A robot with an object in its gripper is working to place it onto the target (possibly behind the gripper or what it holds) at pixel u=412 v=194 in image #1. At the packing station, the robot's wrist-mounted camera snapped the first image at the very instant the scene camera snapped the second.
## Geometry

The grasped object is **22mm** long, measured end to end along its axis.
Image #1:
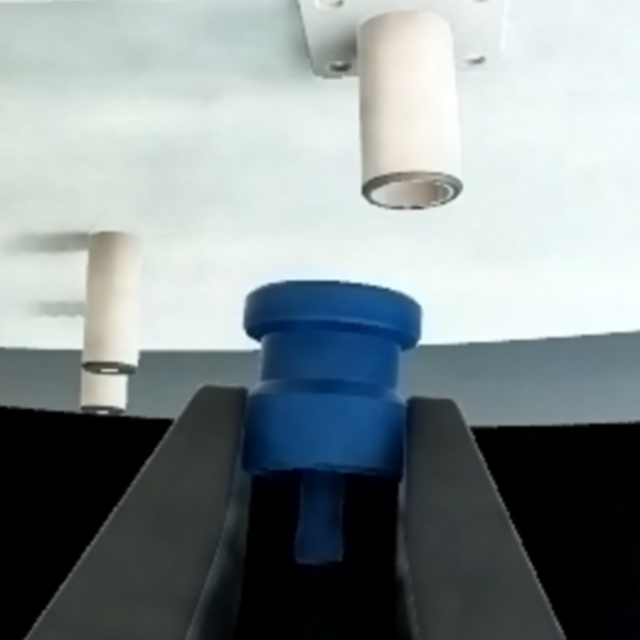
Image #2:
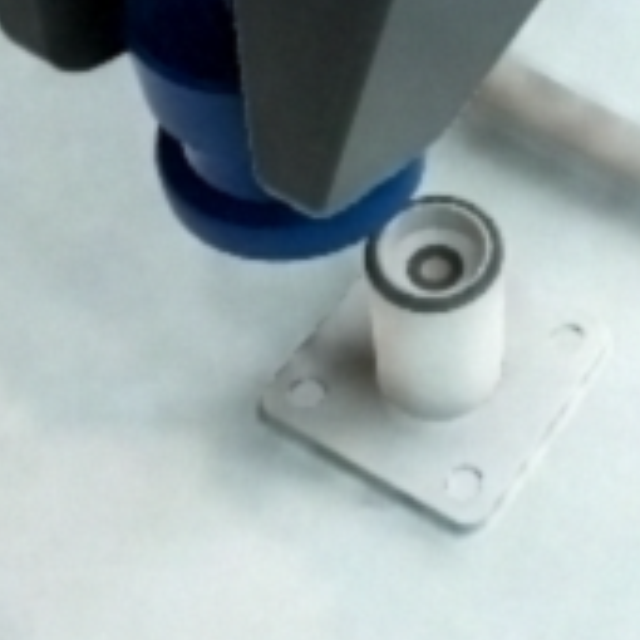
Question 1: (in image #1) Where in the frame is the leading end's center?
[333, 300]
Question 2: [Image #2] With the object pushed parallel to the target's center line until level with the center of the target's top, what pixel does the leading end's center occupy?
[309, 236]
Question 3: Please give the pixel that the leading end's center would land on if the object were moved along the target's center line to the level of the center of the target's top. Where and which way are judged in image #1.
[332, 210]
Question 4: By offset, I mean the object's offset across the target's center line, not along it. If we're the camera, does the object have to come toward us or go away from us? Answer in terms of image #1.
toward us
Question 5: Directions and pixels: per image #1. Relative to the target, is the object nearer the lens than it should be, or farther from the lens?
Farther
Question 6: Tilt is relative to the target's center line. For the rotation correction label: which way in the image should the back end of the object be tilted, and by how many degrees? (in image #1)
Right, 4.5°
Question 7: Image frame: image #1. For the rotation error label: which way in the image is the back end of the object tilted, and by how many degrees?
Left, 4.5°
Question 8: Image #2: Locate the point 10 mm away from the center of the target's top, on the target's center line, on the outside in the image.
[429, 157]
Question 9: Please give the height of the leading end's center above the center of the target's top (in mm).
8.0 mm
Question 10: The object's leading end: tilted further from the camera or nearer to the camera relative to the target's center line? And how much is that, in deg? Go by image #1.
further, 0.3°
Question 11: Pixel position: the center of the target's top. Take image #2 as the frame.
[434, 249]
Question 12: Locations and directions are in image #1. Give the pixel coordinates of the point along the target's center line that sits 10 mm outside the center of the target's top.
[417, 312]
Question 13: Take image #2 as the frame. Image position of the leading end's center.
[298, 162]
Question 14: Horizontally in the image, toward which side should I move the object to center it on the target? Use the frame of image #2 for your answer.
The right.
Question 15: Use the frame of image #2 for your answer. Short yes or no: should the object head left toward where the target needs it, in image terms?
No
